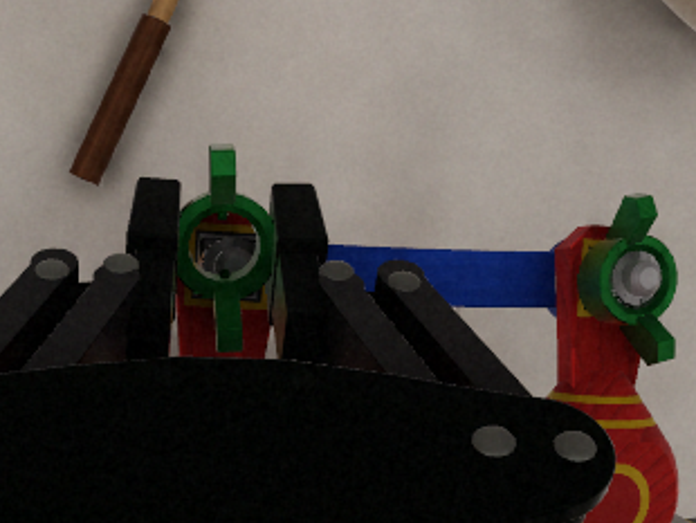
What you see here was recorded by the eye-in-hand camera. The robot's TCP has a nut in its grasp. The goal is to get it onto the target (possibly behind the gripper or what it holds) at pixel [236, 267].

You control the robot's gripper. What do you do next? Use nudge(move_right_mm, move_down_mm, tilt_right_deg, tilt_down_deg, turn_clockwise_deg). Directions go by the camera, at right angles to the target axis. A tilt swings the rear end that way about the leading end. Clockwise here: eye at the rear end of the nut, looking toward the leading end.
nudge(2.6, 4.8, 4, -5, 0)
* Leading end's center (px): (222, 240)
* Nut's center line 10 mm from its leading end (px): (224, 247)

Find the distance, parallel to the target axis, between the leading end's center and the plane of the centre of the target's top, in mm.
Hard to tell when looking along the axis: about 0 to 10 mm. A side view would help.
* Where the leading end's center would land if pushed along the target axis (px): (221, 240)
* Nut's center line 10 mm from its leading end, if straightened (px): (229, 241)
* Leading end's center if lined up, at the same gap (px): (237, 267)
